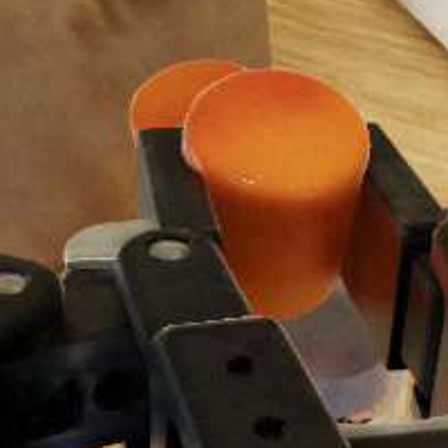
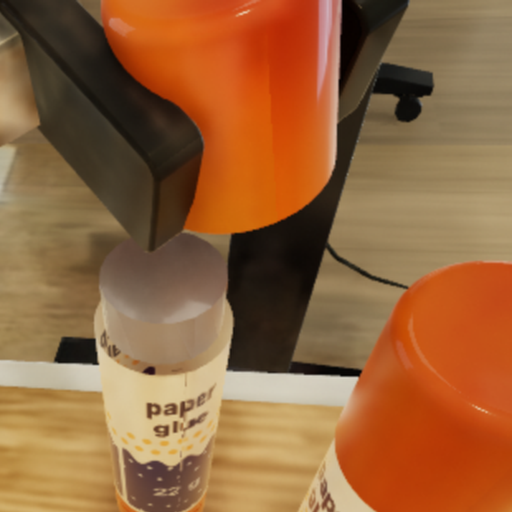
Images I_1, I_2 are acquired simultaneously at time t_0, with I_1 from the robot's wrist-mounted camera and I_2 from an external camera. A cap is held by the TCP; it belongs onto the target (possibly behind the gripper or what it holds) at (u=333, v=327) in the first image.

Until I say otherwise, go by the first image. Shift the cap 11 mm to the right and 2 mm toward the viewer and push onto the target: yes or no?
No. Swing the cap's top 11.2 degrees to the left and 4.1 degrees away from the viewer, pivoting on its lower end. Then make that move, and push it straight on.
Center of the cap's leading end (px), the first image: (258, 254)
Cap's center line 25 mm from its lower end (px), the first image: (277, 140)
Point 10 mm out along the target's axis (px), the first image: (330, 287)
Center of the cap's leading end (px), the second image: (236, 168)
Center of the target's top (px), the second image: (162, 273)
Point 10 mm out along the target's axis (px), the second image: (163, 226)
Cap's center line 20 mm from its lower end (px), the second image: (220, 31)
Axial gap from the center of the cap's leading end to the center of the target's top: 17 mm
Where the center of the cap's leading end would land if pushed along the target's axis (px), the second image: (225, 256)
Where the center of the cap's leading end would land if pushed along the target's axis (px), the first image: (267, 324)
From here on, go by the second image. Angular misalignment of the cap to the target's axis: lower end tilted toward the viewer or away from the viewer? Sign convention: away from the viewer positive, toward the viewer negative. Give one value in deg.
3.2
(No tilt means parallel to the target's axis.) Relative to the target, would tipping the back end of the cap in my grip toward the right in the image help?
Yes
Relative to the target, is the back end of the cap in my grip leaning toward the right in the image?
No
